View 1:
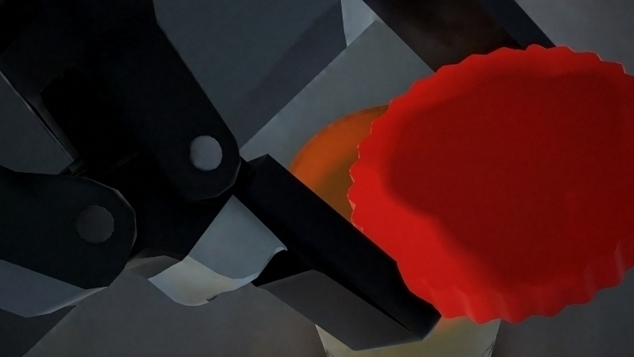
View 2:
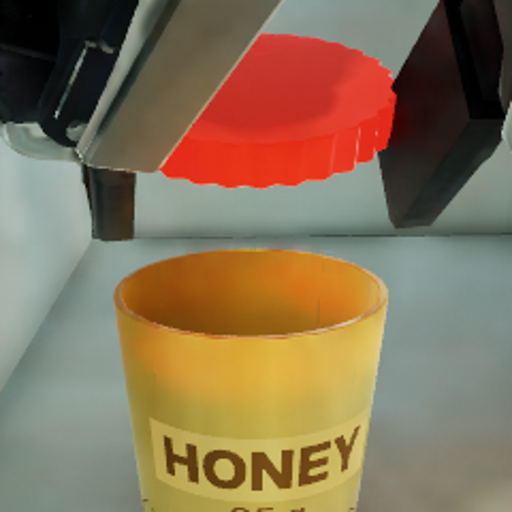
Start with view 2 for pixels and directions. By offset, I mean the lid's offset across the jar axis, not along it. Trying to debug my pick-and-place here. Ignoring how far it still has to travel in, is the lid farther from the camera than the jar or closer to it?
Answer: Farther
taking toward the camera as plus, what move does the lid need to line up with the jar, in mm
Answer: +22.7 mm
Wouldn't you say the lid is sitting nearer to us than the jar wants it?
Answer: No
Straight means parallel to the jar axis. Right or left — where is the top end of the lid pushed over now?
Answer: It is pushed over to the right.
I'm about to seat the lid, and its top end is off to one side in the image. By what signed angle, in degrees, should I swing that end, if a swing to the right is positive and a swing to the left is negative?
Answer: -2°
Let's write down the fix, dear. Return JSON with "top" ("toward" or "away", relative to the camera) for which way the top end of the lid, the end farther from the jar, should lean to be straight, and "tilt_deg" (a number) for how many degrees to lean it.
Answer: {"top": "away", "tilt_deg": 15}
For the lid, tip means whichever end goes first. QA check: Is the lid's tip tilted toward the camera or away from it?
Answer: The tip is tilted 15° away from the camera.
